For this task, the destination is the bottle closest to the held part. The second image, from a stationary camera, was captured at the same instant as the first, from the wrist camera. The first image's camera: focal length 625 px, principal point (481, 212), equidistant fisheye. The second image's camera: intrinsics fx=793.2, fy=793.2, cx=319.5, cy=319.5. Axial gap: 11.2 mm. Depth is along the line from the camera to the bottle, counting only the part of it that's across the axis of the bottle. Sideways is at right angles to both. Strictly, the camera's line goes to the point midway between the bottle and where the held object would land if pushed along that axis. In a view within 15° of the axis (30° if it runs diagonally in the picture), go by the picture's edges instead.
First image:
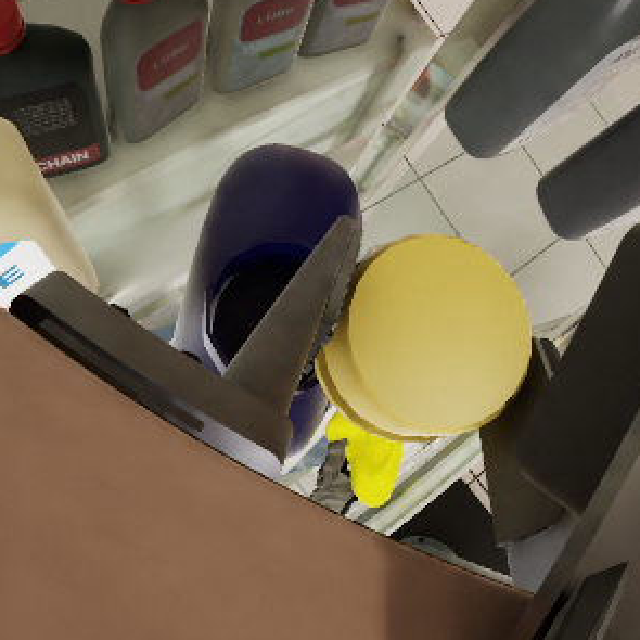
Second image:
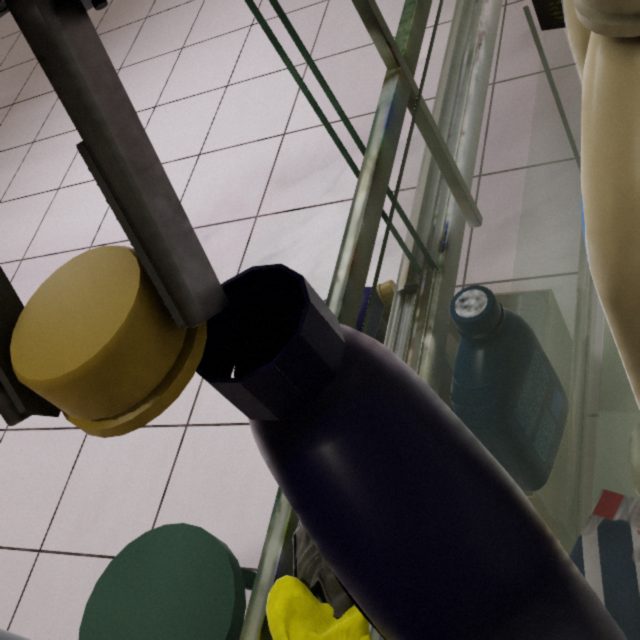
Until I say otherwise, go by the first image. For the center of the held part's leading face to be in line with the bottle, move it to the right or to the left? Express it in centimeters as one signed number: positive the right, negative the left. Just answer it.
-2.9
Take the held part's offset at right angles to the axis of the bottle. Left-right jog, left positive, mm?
29 mm
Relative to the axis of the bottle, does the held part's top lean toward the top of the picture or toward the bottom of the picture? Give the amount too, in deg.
0°
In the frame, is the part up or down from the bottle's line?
It's down from the line in the frame.
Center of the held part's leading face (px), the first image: (405, 347)
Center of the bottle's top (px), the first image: (282, 313)
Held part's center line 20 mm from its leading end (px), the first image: (436, 333)
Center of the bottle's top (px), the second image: (246, 320)
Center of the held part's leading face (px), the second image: (135, 360)
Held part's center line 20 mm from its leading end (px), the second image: (86, 320)
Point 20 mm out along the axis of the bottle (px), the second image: (205, 278)
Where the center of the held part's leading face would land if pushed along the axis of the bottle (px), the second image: (160, 381)
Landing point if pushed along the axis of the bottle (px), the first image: (391, 353)
